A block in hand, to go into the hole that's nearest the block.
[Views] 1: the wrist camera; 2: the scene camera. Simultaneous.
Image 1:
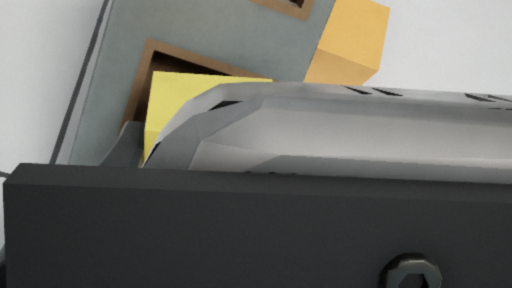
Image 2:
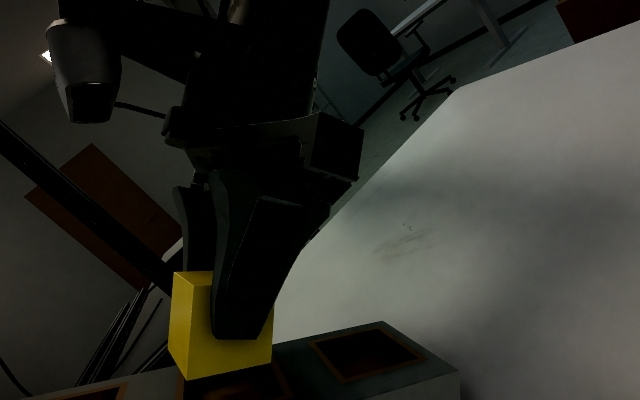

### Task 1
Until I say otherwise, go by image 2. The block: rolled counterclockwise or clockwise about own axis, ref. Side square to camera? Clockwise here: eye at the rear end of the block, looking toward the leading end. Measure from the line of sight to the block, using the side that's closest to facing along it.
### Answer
counterclockwise

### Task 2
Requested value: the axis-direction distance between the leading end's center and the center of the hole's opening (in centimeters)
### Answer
1.32 cm

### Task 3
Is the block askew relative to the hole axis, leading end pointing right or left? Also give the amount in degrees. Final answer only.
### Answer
left, 8°

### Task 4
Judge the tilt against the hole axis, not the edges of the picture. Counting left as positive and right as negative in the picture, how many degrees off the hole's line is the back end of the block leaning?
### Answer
-8°

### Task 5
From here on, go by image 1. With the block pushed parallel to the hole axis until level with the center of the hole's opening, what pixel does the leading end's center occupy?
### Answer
(208, 114)

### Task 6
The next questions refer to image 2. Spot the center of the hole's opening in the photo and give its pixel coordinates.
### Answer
(230, 382)

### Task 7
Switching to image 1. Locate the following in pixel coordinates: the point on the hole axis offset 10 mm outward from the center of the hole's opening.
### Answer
(194, 134)

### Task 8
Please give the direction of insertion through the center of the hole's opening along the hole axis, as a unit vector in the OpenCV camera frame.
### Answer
[-0.09, -0.38, 0.92]

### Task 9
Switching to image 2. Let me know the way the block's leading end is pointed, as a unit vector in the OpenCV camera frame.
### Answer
[-0.06, 1.00, -0.06]

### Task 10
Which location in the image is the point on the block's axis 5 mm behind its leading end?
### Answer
(218, 345)

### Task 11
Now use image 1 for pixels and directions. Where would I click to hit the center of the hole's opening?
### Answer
(194, 124)

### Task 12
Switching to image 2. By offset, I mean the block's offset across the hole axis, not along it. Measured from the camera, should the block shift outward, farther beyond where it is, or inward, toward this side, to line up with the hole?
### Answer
Inward

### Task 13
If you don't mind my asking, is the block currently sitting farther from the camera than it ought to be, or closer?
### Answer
farther

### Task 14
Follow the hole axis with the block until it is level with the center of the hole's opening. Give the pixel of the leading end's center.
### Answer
(219, 381)

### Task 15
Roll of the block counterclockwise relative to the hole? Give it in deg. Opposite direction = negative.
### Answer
+14

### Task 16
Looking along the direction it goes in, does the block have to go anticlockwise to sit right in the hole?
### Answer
No

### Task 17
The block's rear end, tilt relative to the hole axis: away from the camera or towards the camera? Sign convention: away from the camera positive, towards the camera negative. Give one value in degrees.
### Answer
+3

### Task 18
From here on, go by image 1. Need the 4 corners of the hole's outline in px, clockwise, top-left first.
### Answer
(154, 49), (270, 88), (230, 191), (120, 160)

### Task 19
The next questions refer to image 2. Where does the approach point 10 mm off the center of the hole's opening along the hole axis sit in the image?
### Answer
(229, 363)

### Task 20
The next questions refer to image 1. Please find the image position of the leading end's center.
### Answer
(209, 127)

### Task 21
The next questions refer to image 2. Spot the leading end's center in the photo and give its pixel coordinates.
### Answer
(217, 355)

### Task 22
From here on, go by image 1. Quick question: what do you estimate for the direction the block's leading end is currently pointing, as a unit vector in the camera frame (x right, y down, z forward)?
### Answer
[-0.09, -0.51, 0.86]
